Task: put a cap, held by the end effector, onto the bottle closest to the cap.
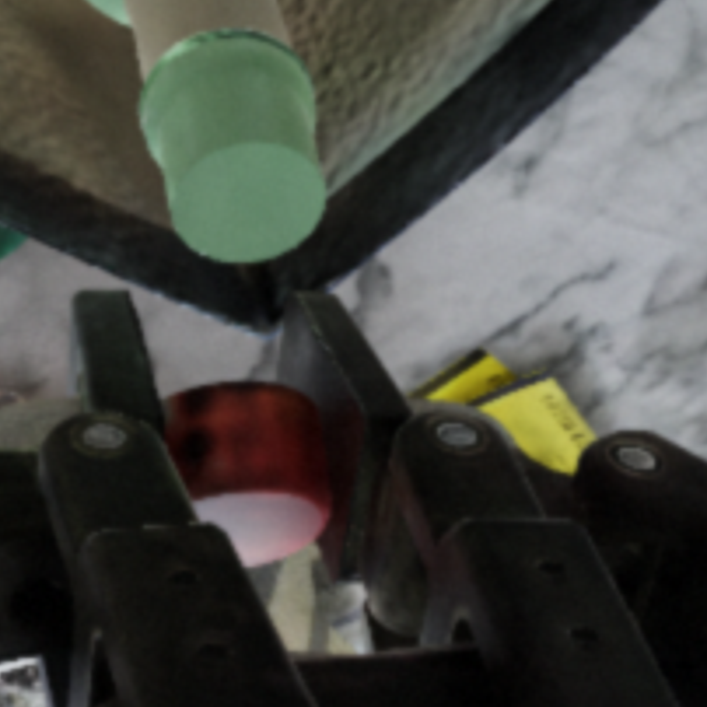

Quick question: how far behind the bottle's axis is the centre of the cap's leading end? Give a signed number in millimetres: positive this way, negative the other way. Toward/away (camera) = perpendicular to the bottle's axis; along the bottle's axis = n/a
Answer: 4
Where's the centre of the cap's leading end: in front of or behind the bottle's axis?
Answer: Behind
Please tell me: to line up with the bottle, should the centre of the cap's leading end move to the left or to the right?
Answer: Right
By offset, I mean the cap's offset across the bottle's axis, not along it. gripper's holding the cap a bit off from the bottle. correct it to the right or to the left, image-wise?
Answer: to the right
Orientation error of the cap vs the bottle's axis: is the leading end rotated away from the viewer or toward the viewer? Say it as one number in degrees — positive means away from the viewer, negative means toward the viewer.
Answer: -11
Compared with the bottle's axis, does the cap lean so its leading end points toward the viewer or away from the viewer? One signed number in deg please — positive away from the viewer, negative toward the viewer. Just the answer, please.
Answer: -11
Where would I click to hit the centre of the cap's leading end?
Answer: (221, 432)
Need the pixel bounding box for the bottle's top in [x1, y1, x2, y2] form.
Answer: [170, 141, 326, 263]
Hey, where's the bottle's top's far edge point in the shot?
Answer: (258, 262)
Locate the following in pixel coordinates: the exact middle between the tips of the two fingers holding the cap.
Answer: (196, 354)
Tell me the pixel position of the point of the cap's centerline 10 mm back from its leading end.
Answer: (231, 506)
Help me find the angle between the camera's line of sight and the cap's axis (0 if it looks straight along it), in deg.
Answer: 61°
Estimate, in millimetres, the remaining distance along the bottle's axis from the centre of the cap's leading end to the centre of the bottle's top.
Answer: 36 mm
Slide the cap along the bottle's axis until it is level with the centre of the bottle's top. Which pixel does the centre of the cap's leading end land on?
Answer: (191, 236)
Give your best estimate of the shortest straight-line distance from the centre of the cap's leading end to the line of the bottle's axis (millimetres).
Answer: 9 mm
